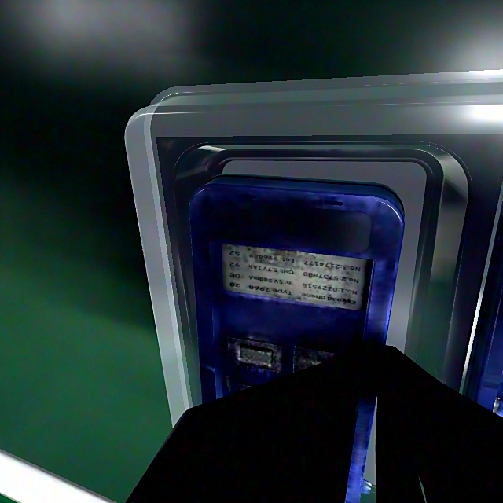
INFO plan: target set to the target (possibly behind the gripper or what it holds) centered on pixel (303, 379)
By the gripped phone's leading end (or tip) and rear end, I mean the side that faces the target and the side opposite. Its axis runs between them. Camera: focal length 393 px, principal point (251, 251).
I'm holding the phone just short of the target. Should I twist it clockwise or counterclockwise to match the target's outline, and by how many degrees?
Counterclockwise, 3 degrees.

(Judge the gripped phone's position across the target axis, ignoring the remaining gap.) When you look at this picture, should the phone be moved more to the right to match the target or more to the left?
right

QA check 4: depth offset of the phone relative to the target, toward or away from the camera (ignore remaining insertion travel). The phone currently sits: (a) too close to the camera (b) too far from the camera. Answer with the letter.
a

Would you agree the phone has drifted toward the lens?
Yes
